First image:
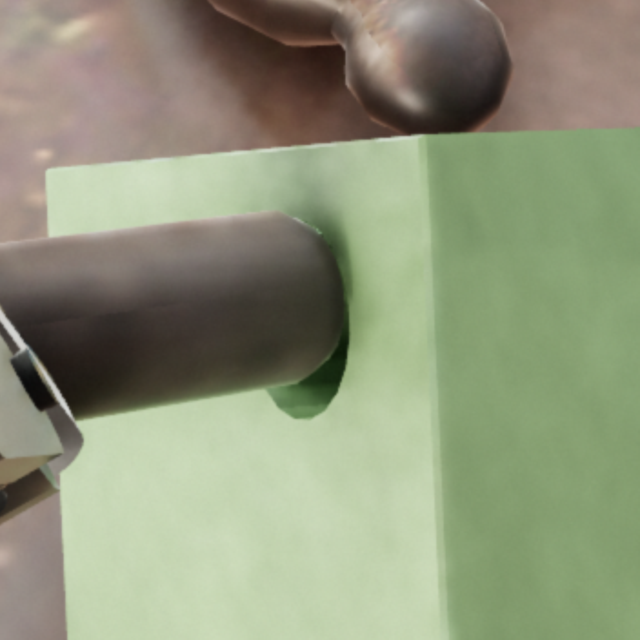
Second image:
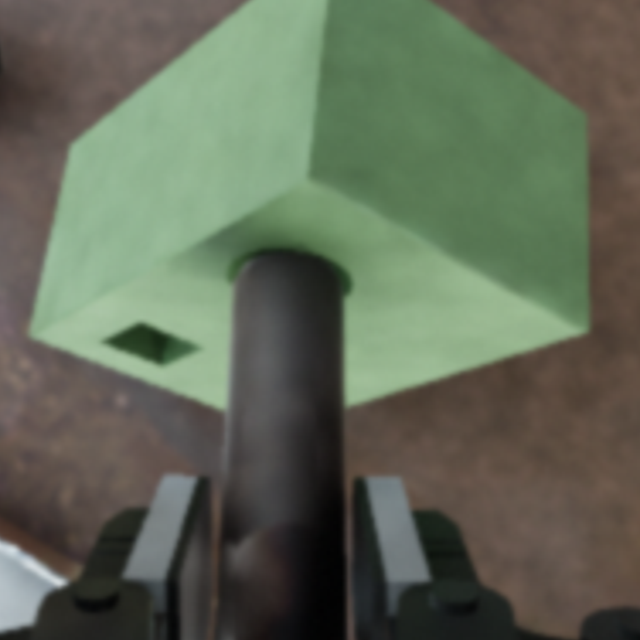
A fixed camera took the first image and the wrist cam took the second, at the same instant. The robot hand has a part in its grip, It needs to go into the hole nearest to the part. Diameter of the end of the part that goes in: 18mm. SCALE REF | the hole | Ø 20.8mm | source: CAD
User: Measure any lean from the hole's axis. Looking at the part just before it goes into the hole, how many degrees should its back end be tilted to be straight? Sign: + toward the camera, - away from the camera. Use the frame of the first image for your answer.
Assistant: -2°

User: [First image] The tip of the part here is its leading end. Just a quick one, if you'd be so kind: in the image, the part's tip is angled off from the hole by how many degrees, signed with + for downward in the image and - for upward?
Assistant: -4°

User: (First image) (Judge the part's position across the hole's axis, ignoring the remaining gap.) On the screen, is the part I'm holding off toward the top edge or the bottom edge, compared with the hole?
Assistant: top

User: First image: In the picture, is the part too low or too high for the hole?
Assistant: It's too high in the picture.

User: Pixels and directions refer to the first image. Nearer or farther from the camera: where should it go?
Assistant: farther

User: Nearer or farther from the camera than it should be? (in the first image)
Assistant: nearer
